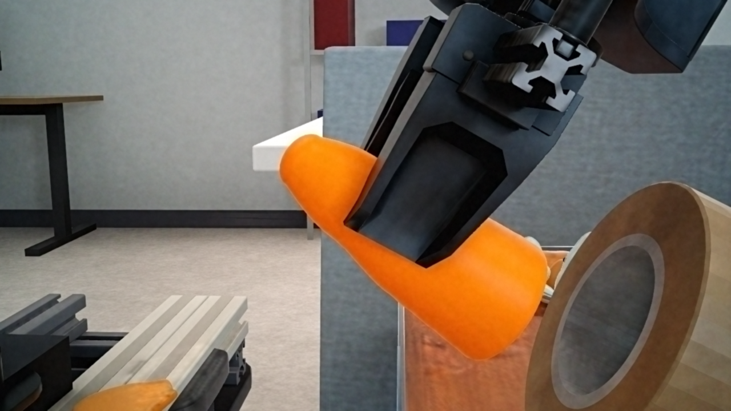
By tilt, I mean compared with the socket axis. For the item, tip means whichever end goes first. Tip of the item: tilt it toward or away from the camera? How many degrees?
Toward, 10.1°
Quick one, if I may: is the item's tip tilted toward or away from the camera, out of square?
Away
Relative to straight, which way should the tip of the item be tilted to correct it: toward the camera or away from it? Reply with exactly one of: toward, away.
toward
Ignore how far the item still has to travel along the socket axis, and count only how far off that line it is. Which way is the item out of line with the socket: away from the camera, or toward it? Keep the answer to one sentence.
It is out of line away from the camera.
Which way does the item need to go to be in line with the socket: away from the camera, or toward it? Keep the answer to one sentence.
It needs to go toward the camera.
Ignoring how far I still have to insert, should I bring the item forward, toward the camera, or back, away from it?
I should bring it forward.
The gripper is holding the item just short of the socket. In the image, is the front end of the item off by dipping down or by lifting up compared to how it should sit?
down
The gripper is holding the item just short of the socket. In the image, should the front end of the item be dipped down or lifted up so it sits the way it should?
up
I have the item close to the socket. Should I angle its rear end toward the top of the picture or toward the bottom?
Bottom
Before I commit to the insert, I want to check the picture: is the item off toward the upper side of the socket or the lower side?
It's off toward the lower side in the picture.
